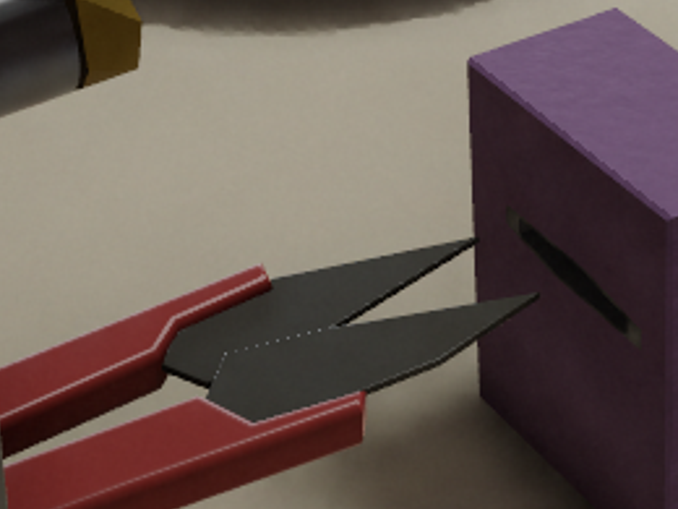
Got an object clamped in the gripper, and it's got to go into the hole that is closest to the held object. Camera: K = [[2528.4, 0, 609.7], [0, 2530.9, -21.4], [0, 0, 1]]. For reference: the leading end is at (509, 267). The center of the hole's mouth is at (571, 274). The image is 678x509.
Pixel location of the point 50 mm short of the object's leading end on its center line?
(56, 437)

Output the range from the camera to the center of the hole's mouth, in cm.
27.1 cm

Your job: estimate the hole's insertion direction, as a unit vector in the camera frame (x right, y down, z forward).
[0.83, -0.27, 0.49]

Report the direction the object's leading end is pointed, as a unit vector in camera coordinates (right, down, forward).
[0.83, -0.27, 0.48]

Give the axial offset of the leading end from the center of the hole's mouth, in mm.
8.1 mm

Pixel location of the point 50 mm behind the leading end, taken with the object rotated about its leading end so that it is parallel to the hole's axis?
(59, 441)

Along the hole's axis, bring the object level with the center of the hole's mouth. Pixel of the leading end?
(574, 241)

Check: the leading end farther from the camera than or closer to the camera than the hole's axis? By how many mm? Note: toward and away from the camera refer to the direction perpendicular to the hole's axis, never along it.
Closer, 3.4 mm

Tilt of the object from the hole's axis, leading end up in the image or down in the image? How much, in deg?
0 degrees

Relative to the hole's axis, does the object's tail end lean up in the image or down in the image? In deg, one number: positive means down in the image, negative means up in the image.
0

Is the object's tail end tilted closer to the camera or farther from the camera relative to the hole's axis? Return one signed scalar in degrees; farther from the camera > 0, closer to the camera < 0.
1
